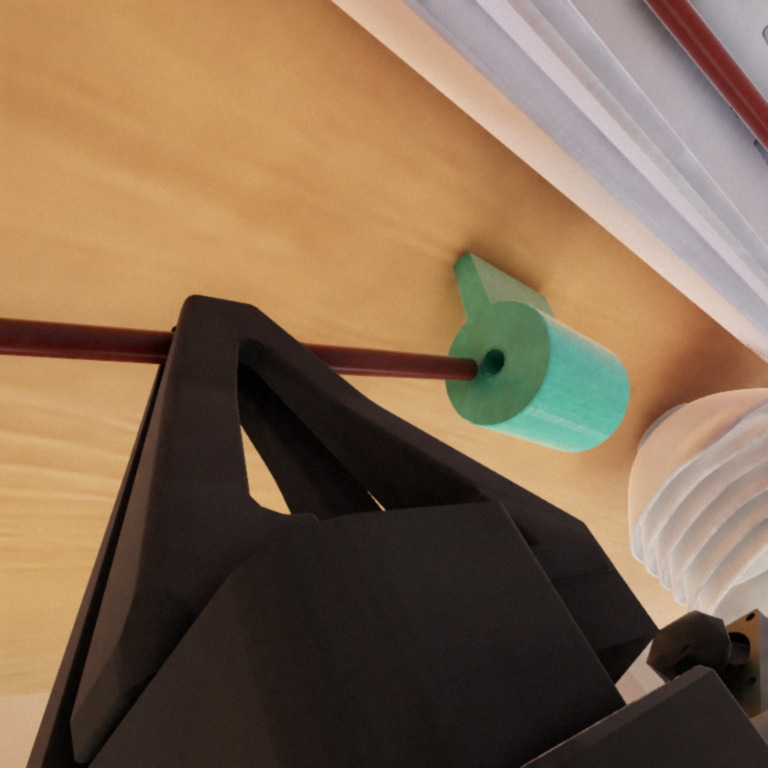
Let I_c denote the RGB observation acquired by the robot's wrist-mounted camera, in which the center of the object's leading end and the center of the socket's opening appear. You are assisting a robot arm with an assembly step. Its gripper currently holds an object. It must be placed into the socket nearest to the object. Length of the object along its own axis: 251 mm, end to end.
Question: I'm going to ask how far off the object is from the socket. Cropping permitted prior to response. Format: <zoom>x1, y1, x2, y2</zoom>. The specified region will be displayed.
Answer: <zoom>380, 320, 510, 450</zoom>
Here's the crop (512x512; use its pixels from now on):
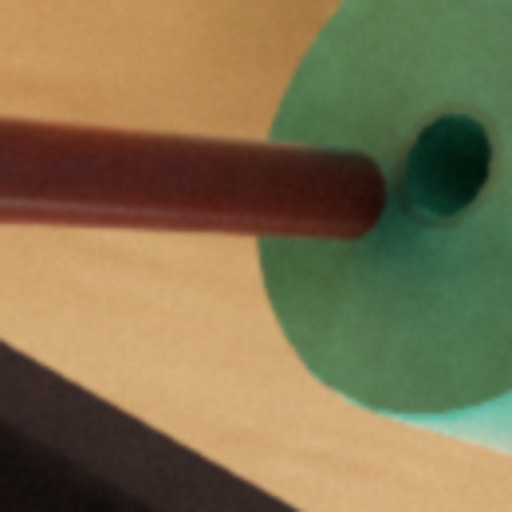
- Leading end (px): [348, 194]
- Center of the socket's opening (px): [447, 165]
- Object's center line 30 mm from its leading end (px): [40, 172]
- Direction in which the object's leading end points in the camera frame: [0.73, 0.03, 0.69]
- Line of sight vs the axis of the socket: 41.1°
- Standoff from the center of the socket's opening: 2 mm
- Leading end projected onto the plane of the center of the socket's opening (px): [365, 201]
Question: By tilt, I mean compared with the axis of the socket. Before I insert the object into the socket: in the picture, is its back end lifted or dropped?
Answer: Dropped
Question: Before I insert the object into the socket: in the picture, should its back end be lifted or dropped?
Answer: Lifted
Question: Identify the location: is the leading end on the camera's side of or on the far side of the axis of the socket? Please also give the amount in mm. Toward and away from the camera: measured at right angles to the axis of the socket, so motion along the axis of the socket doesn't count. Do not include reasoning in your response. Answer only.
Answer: Far side, 6 mm
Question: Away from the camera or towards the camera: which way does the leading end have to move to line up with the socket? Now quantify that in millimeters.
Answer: Towards, 6 mm
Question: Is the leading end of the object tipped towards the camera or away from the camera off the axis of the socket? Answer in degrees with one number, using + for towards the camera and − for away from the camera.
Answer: -6.0
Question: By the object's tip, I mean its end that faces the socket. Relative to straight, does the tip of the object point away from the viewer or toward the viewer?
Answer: away
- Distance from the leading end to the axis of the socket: 7 mm
